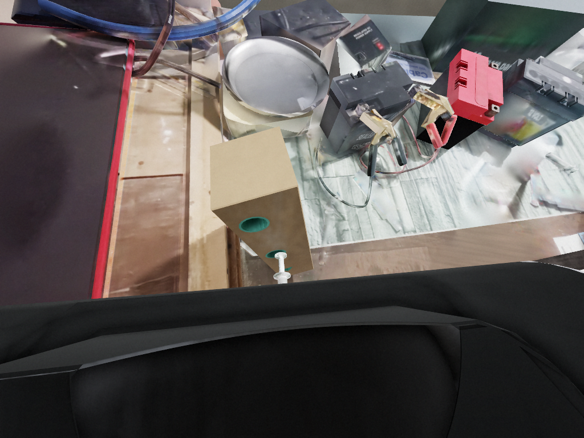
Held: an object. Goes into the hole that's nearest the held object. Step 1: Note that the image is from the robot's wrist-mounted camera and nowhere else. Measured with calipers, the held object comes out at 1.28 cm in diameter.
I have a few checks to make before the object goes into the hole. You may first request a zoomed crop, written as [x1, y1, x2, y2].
[230, 220, 330, 320]
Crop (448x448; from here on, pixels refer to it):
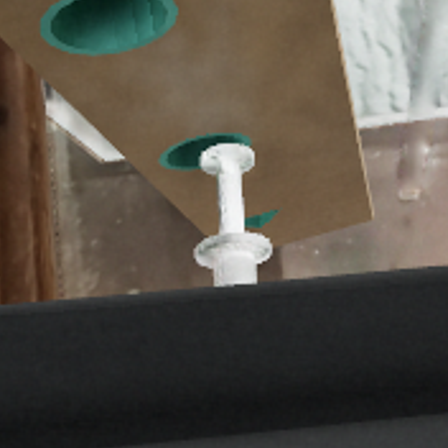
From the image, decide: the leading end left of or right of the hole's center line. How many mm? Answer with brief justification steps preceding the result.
Leading end at (227, 156), hole at (205, 152)
Gap along the axis ≈ 1.9 mm
Pushed straight in, it lands at (225, 147)
Its miss has a component of 20.5 px right
Scale that way ≈ 5.39 px/mm
Offset = 20.5 / 5.39 = 3.8 mm
Answer: 3.8 mm right
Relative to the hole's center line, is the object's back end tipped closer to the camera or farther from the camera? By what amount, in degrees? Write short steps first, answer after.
If it were straight, the object would be seen about 71° from end-on
It's seen about 63° from end-on
Its back end leans 71 - 63 = 8° closer to the camera, so its leading end points farther from the camera
Answer: 8° closer
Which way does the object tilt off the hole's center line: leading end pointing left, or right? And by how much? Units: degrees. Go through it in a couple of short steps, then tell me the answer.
Leading end at (227, 156)
20 mm back along its center line: (233, 263)
If it were straight, that would be at (249, 265)
The difference has a component of 15.2 px left
At about 5.84 px/mm, that's 15.2 / 5.84 = 2.6 mm
Its back end leans asin(2.6 / 20) = 7° that way, so its leading end points right
Answer: 7° right
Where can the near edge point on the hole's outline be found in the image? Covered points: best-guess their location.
(202, 138)
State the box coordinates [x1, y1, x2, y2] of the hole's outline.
[166, 135, 243, 167]
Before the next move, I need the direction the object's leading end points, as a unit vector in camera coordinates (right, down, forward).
[-0.09, -0.78, 0.61]
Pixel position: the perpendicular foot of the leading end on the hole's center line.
(207, 161)
